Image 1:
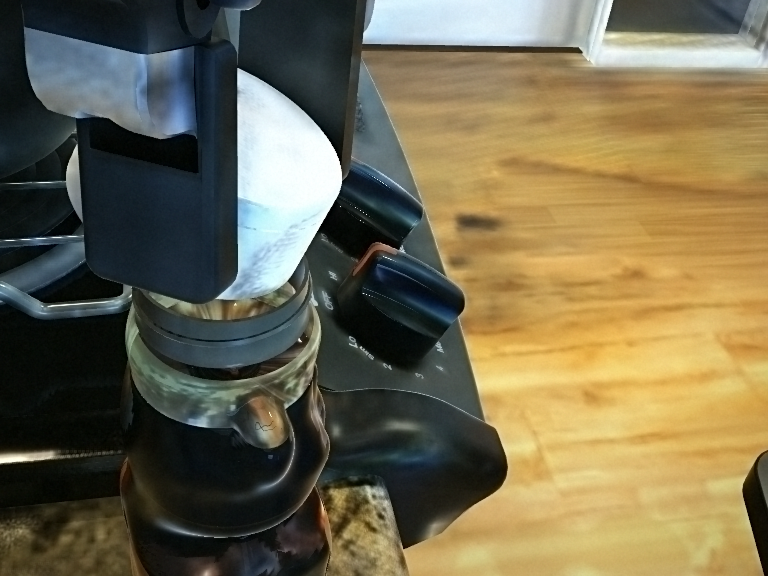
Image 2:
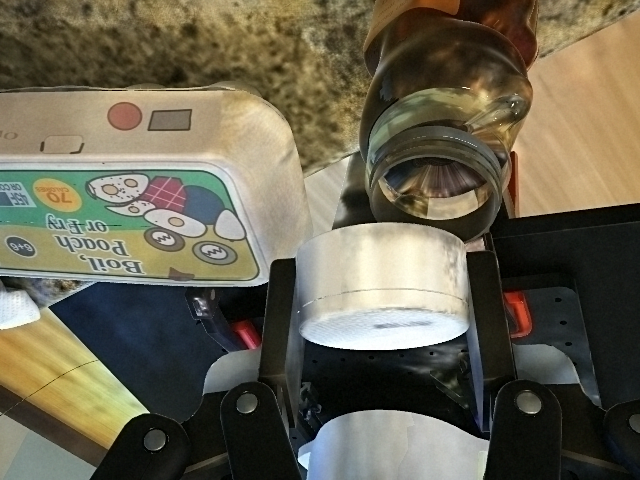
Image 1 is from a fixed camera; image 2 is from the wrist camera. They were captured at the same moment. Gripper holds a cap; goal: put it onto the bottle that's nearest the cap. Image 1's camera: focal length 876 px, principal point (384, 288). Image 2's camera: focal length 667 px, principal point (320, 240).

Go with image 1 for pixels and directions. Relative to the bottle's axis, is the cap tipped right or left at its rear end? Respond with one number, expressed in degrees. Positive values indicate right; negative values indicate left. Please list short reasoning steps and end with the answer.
Leading end at (188, 211)
10 mm back along its center line: (211, 167)
If it were straight, that would be at (186, 160)
The difference has a component of 25.2 px right
At about 6.28 px/mm, that's 25.2 / 6.28 = 4.0 mm
Its rear end leans asin(4.0 / 10) = 24° that way, so its leading end points left
=> 24

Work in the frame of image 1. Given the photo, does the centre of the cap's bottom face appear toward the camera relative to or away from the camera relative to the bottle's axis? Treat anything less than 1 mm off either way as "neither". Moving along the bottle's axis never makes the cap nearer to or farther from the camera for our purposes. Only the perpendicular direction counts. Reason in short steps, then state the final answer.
Image 1: leading end at (188, 211), bottle at (223, 266)
Image 2: leading end at (379, 255), bottle at (432, 204)
Let g be the gap along the axis, d the offset away from image 1's camera, and s the offset to the right in image 1
s ≈ -5.9 mm
In image 1 it looks 9.3 mm out along the axis: 0.8 g + 0.61 d + 0.01 s = 9.3
In image 2 it looks 13.5 mm out along the axis: 0.68 g - 0.41 d + 0.6 s = 13.5
Solving: g = 19.2 mm, d = -9.8 mm
=> Toward

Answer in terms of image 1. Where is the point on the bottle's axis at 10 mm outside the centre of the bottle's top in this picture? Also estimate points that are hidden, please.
(222, 223)

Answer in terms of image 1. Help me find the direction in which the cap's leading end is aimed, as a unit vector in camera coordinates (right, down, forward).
[-0.50, 0.68, 0.54]

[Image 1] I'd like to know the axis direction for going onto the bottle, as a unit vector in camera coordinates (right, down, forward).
[-0.10, 0.78, 0.62]

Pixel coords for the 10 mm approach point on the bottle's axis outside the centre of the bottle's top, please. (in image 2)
(429, 231)

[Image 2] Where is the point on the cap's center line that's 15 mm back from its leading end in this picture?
(382, 315)

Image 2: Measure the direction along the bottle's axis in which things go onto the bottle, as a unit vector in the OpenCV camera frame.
[0.19, -0.72, 0.67]

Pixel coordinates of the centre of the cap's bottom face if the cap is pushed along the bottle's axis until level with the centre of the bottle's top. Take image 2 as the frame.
(389, 201)

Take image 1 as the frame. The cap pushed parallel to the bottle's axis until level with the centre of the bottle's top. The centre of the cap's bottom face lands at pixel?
(192, 299)

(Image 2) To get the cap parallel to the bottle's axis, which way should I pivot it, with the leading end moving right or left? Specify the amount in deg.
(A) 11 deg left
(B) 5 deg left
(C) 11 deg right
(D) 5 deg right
C

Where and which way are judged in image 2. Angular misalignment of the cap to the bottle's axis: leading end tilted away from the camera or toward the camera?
Toward

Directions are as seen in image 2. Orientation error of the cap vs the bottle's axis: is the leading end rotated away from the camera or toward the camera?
Toward
